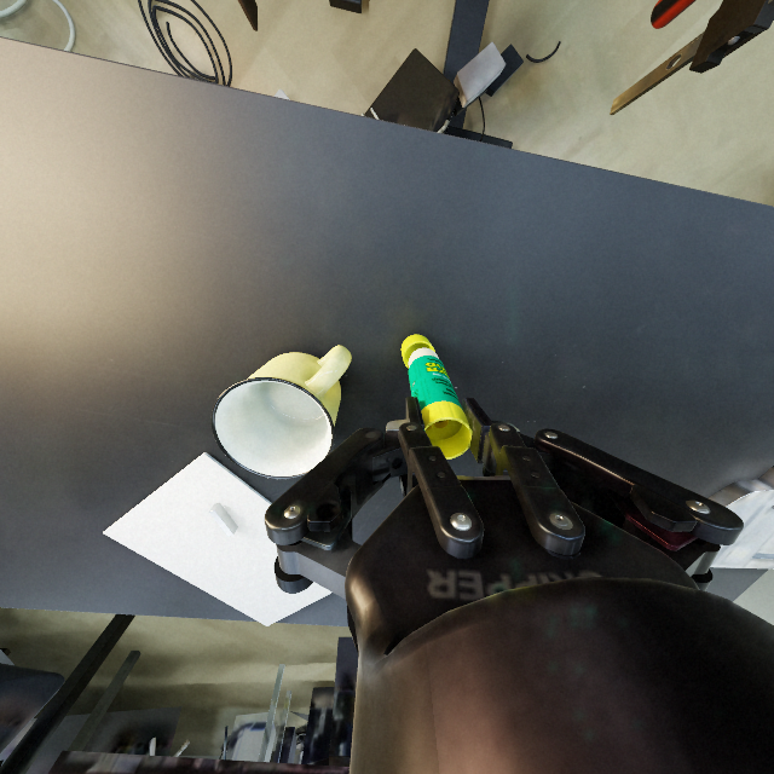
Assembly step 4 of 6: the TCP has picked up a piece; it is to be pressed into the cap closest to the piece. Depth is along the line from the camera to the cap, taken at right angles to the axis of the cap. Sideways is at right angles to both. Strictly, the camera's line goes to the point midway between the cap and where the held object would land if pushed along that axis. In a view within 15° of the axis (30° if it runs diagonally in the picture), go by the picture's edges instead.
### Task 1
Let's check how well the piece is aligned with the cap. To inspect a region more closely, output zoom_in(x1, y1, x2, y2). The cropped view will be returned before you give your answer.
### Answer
zoom_in(340, 300, 470, 430)
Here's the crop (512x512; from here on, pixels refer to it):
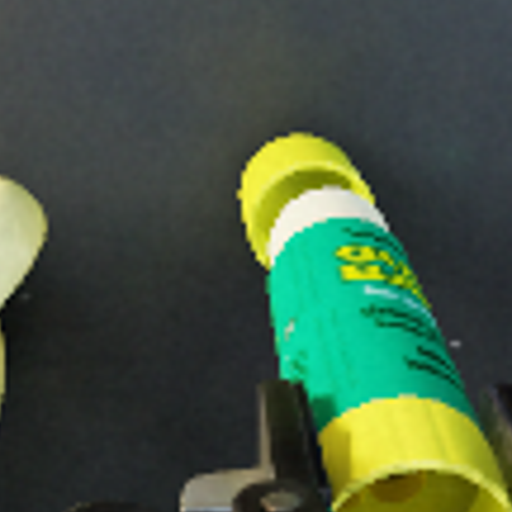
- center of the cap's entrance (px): [312, 224]
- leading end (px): [326, 237]
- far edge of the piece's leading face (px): [346, 281]
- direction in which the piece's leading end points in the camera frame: [0.00, -0.48, 0.88]
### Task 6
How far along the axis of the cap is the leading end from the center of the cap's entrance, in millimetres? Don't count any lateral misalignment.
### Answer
Can't tell exactly at this size: about 6 to 33 mm. A closer look would settle it.
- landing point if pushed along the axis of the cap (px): [319, 224]
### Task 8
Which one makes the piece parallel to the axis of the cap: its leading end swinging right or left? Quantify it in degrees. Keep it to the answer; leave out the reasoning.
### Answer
left, 4°
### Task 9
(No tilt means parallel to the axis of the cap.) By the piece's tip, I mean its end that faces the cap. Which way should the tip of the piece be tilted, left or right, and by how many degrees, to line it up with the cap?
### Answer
Left, 4 degrees
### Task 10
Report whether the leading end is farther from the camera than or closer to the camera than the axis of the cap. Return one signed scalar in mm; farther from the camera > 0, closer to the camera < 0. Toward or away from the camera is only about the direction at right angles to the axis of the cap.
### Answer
0.8
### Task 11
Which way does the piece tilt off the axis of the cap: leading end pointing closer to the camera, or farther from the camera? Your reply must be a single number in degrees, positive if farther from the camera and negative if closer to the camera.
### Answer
-4
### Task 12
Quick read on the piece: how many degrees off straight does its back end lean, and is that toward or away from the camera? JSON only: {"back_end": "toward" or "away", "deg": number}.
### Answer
{"back_end": "away", "deg": 4}
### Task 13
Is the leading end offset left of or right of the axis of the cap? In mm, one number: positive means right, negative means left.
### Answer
1.6
